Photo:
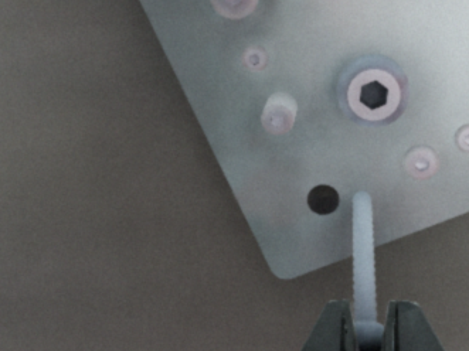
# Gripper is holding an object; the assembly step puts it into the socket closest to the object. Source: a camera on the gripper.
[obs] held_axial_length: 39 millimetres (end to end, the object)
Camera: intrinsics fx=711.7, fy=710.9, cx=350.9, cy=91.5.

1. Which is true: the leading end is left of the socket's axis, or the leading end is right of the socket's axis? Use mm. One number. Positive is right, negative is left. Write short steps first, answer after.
Leading end at (361, 197), socket at (323, 199)
Gap along the axis ≈ 1.2 mm
Pushed straight in, it lands at (361, 195)
Its miss has a component of 38.5 px right
Scale that way ≈ 5.44 px/mm
Offset = 38.5 / 5.44 = 7.1 mm
Answer: 7.1
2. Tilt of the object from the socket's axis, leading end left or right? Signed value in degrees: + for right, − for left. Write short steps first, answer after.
Leading end at (361, 197)
30 mm back along its center line: (365, 317)
If it were straight, that would be at (367, 276)
The difference has a component of 2.2 px left
At about 7.0 px/mm, that's 2.2 / 7.0 = 0.3 mm
Its back end leans asin(0.3 / 30) = 1° that way, so its leading end points right
Answer: 1
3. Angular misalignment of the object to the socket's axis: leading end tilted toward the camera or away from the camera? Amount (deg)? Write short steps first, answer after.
Leading end at (361, 197)
30 mm back along its center line: (365, 317)
If it were straight, that would be at (367, 276)
The difference has a component of 43.7 px away from the camera
At about 6.35 px/mm, that's 43.7 / 6.35 = 6.9 mm
Its back end leans asin(6.9 / 30) = 13° that way, so its leading end points toward the camera
Answer: toward, 13°
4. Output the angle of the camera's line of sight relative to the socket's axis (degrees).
22°
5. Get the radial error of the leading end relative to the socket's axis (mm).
7.1 mm
